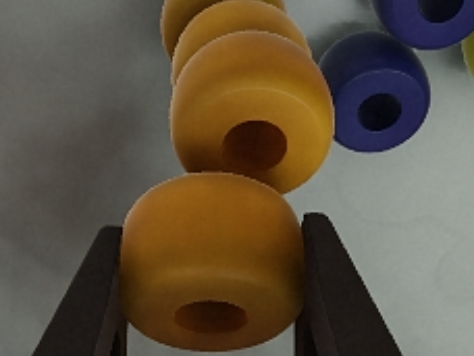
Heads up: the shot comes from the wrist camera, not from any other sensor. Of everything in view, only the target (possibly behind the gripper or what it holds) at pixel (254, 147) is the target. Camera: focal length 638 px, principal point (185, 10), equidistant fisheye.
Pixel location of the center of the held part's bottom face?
(212, 218)
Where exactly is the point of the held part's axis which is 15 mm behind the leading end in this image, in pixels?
(210, 298)
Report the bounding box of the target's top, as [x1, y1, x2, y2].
[178, 82, 329, 204]
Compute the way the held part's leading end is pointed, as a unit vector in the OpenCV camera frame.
[0.04, -0.56, 0.83]
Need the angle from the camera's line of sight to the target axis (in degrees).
37 degrees
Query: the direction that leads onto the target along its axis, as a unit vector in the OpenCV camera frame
[0.04, -0.41, 0.91]
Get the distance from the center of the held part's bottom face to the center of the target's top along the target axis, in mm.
8 mm
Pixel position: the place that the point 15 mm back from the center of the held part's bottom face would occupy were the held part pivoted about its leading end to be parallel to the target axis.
(211, 288)
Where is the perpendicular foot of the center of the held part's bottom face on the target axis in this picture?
(257, 180)
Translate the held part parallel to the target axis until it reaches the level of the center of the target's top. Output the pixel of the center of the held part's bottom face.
(212, 185)
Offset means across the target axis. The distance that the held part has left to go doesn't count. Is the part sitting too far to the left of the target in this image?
Yes
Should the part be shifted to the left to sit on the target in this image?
No
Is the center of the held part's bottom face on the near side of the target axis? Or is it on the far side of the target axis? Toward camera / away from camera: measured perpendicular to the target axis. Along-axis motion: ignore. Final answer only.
Far side
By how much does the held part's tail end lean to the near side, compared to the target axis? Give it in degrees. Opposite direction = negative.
-10
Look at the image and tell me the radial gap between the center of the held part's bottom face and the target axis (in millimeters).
11 mm
